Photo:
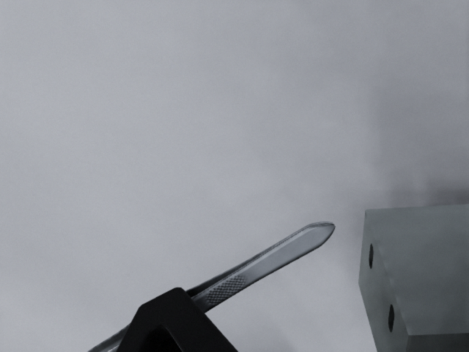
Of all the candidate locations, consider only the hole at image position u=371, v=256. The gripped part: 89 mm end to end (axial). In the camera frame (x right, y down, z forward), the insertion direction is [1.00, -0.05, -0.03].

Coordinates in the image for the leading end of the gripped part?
(333, 224)
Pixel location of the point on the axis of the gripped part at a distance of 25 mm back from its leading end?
(259, 266)
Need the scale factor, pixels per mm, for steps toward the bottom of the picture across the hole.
3.5
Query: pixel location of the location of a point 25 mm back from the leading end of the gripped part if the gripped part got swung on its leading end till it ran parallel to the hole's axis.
(247, 228)
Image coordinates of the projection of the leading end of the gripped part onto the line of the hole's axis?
(336, 258)
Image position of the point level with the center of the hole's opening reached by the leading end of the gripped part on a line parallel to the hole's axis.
(368, 222)
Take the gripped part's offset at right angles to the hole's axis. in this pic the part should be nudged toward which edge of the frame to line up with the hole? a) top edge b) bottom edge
b
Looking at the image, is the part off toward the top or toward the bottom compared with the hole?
It's off toward the top of the image.
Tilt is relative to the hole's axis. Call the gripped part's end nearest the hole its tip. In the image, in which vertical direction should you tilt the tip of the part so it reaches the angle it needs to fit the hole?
Down
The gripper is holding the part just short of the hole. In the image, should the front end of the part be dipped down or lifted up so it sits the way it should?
down
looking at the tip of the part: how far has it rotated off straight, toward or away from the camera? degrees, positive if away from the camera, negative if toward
-6°
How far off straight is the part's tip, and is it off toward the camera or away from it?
6°, toward the camera
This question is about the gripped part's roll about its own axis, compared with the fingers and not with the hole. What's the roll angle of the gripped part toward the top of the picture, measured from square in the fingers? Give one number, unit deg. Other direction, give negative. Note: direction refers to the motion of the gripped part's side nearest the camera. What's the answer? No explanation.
10
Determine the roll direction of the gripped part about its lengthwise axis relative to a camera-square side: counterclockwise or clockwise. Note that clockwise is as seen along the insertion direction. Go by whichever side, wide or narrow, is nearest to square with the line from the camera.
Clockwise
